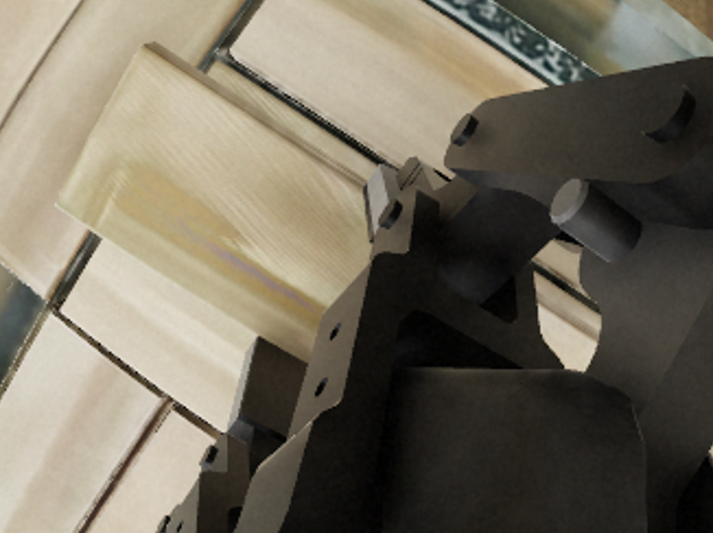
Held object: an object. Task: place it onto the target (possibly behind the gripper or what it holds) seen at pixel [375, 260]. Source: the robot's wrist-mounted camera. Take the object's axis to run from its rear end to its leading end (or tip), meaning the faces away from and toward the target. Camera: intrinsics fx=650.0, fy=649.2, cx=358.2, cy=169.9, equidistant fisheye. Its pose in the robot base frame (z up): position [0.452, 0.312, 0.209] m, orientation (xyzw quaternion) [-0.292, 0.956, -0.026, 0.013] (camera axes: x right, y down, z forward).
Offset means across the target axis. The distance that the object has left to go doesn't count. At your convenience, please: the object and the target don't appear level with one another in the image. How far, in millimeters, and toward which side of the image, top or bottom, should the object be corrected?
Toward the top, 2.6 mm
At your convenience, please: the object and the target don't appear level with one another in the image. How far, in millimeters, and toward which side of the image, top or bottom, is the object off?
Toward the bottom, 2.6 mm
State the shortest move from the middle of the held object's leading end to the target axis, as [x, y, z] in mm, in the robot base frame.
[-1.5, -4.2, 0.0]
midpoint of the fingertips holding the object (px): [348, 289]
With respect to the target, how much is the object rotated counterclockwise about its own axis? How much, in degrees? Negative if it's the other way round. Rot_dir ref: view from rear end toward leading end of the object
0
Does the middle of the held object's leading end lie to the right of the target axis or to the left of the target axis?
left
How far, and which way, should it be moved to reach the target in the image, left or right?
3.6 mm right
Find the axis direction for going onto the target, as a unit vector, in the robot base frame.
[0.00, 0.00, -1.00]
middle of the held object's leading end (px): [362, 280]
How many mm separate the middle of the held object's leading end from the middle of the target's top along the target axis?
Hard to tell from nearly end-on: about 24 to 44 mm. A side view would help.
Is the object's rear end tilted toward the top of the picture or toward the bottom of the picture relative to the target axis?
down
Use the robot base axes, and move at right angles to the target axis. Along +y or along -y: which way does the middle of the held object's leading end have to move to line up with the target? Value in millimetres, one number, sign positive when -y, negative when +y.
4.2
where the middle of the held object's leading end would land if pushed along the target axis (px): [362, 269]
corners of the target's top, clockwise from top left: [216, 56], [615, 325], [528, 451], [130, 186]
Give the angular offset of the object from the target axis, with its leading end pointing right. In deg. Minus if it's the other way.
-2
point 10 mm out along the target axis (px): [375, 263]
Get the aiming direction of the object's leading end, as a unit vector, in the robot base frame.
[0.20, -0.24, -0.95]
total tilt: 18°
